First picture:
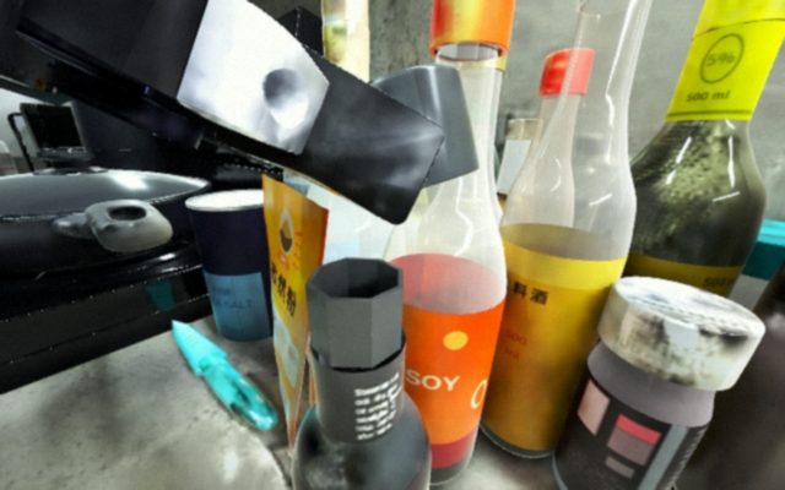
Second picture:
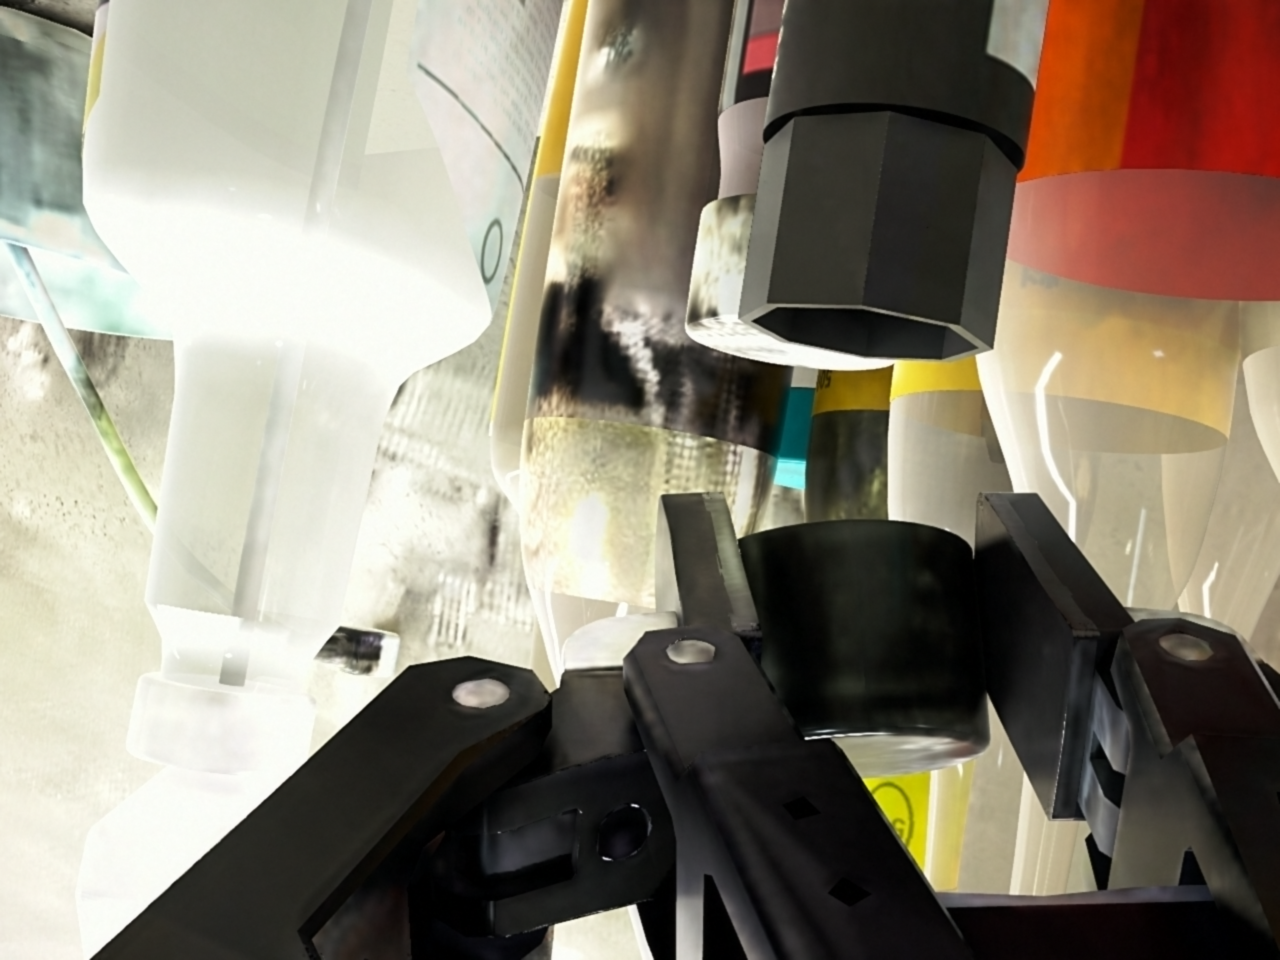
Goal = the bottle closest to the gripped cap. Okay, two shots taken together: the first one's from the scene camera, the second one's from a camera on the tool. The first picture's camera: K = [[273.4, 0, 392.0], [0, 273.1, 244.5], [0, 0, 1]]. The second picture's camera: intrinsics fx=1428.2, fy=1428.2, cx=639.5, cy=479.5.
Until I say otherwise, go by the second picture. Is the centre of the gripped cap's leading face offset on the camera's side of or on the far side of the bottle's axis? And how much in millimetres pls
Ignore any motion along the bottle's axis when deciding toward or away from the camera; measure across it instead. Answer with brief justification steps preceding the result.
The second picture: leading end at (835, 561), bottle at (862, 334)
The first picture: leading end at (418, 186), bottle at (356, 276)
Let g be the gap along the axis, d the offset away from the second picture's camera, and s the offset to the right in the second picture
s ≈ 0.6 mm
In the second picture it looks 28.0 mm out along the axis: 0.98 g + 0.2 d = 28.0
In the first picture it looks 17.6 mm across the axis (right is positive): 0.98 d - 0.19 s = 17.6
Solving: g = 24.9 mm, d = 18.1 mm
=> far side, 18.1 mm
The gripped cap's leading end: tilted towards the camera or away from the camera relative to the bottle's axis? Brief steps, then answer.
If it were straight, the gripped cap would be seen about 87° from end-on
It's seen about 74° from end-on
Its tail end leans 87 - 74 = 13° towards the camera, so its leading end points away from the camera
=> away
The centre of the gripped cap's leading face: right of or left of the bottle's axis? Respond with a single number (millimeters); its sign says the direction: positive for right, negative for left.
0.6
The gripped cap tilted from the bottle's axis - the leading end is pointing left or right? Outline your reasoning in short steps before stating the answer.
Leading end at (835, 561)
20 mm back along its center line: (849, 722)
If it were straight, that would be at (812, 723)
The difference has a component of 35.7 px right
At about 8.4 px/mm, that's 35.7 / 8.4 = 4.2 mm
Its tail end leans asin(4.2 / 20) = 12° that way, so its leading end points left
=> left
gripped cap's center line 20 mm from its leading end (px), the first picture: (399, 111)
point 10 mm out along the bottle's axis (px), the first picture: (356, 243)
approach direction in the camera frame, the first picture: [-0.02, 0.94, 0.35]
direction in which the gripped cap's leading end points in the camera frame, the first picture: [0.27, 0.94, 0.22]
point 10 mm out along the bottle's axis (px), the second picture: (850, 421)
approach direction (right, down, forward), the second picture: [0.15, -0.98, 0.08]
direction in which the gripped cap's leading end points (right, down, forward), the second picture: [-0.03, -0.94, 0.34]
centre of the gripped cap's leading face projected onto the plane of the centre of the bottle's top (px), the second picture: (863, 364)
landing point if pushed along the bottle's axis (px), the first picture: (414, 267)
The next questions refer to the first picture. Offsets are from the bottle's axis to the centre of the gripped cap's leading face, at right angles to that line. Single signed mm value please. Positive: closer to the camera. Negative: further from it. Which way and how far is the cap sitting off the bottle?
-6.2
